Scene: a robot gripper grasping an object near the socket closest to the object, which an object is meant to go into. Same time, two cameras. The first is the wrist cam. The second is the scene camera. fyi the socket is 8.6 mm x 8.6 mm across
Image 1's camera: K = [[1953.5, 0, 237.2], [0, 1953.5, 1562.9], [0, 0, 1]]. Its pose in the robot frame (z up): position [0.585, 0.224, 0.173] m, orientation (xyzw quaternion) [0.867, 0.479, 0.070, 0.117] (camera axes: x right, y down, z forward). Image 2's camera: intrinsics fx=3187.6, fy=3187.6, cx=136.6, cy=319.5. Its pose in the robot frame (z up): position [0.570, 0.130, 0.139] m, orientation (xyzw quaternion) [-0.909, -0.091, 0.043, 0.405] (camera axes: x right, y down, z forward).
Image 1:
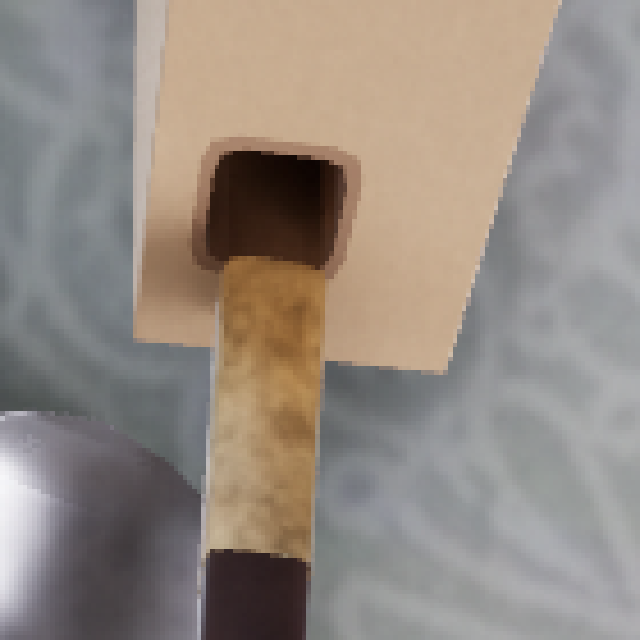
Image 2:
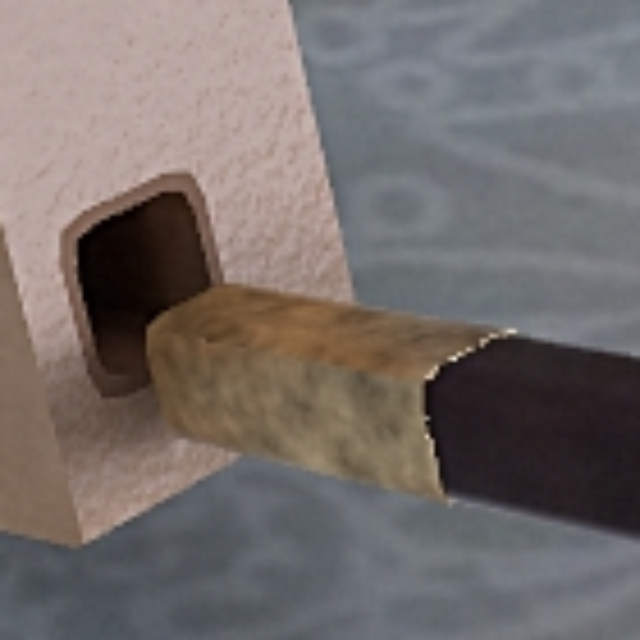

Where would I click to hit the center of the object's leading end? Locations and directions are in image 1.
(271, 291)

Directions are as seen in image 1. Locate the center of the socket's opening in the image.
(274, 212)

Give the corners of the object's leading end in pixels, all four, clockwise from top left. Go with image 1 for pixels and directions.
(224, 239), (331, 255), (315, 339), (213, 325)

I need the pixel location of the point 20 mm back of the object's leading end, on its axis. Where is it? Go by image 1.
(255, 560)

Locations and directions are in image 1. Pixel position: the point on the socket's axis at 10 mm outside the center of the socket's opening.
(275, 348)

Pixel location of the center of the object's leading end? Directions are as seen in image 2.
(193, 357)

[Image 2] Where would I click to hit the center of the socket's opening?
(146, 284)

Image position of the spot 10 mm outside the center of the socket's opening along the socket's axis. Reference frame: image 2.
(276, 300)

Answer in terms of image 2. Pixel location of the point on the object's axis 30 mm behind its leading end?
(606, 442)

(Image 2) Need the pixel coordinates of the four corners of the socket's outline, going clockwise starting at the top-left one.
(67, 236), (187, 179), (223, 329), (105, 390)

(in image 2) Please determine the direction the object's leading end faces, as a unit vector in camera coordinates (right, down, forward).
[-0.61, -0.12, 0.79]

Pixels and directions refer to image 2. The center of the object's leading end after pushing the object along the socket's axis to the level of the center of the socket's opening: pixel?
(170, 354)

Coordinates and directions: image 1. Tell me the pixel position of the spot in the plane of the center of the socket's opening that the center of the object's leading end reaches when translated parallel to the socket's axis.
(271, 267)

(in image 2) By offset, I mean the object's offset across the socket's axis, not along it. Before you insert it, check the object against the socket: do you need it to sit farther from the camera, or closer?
Closer

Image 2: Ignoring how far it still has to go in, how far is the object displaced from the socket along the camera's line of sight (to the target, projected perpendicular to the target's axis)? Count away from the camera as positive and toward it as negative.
+2.3 mm

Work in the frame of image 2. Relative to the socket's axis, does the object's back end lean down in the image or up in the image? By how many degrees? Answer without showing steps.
down, 2°

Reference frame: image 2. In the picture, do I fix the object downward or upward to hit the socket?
Fix it upward in the picture.

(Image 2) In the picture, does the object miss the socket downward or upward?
It misses downward in the picture.

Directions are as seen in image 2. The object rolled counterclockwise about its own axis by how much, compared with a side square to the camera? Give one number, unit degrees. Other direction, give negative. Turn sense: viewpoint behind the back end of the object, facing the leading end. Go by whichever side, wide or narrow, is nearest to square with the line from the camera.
+32

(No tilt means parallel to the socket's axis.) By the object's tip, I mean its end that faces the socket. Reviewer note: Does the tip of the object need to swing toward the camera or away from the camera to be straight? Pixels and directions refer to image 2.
The tip needs to swing 2° toward the camera.
